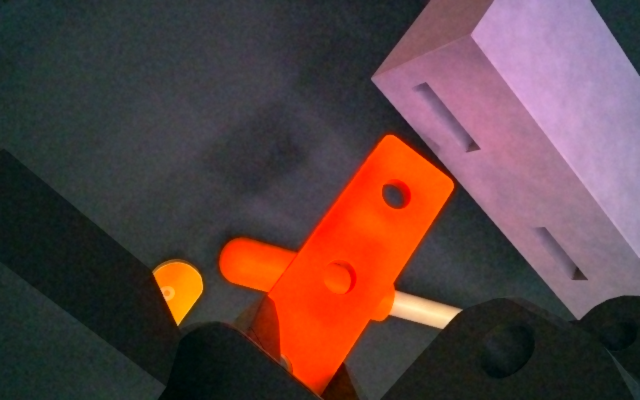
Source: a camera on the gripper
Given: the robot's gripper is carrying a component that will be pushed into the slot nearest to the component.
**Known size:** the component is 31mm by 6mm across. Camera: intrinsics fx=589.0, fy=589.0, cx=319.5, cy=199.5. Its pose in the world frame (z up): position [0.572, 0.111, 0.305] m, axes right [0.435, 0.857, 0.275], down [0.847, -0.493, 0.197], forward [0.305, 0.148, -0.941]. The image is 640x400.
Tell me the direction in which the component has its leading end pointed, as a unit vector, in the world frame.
[-0.26, 0.90, -0.36]
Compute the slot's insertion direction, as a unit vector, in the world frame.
[-0.27, 0.88, -0.39]
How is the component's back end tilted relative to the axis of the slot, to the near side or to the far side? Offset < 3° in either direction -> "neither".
neither
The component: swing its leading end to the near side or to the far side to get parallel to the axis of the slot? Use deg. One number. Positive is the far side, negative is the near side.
1
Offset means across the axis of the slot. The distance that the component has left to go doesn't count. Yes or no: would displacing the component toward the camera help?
Yes
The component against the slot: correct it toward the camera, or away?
toward the camera
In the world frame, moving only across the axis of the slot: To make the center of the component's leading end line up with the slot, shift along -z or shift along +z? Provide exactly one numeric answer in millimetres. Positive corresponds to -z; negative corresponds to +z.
-8.1
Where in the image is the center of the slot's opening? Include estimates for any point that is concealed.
[446, 118]
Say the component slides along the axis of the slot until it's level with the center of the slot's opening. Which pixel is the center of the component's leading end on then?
[437, 133]
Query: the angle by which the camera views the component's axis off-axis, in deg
58°
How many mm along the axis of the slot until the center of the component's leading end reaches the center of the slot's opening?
13.9 mm
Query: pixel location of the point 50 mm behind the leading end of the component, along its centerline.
[345, 267]
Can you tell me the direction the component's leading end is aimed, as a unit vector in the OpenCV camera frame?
[0.56, -0.73, 0.39]
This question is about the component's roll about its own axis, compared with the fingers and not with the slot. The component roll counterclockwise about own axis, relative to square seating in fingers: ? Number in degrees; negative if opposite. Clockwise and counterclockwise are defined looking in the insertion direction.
18
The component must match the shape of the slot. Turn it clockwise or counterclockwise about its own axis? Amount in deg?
Clockwise, 18°
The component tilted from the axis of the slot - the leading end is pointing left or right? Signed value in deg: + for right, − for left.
1
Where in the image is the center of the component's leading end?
[420, 160]
